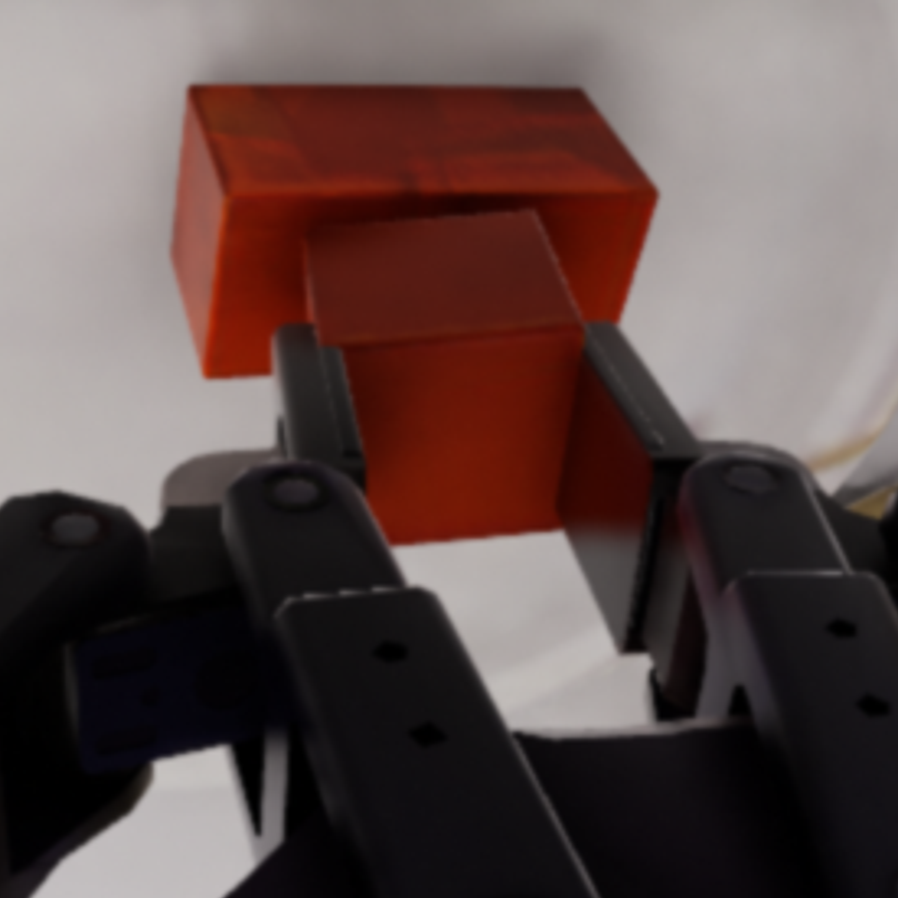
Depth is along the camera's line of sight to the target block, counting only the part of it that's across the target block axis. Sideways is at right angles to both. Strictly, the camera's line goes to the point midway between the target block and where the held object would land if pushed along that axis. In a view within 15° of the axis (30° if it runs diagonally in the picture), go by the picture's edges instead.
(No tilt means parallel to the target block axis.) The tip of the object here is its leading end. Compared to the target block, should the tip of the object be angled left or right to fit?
Left.

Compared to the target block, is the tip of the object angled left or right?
Right.

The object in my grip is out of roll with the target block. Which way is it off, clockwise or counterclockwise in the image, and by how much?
Counterclockwise, by 10.2°.

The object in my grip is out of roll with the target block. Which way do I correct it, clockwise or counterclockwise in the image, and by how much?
Clockwise, by 10.2°.

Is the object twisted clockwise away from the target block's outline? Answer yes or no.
No

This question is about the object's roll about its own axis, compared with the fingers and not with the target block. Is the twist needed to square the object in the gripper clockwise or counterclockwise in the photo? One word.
clockwise

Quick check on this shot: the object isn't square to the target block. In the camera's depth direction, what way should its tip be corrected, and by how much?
Toward the camera, 11.0°

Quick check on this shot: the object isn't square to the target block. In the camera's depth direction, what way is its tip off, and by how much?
Away from the camera, 11.0°

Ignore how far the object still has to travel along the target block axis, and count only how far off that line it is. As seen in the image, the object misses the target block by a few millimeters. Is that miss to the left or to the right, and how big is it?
To the left, 3.2 mm

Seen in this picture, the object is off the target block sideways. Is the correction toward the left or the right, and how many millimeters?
Toward the right, 3.2 mm
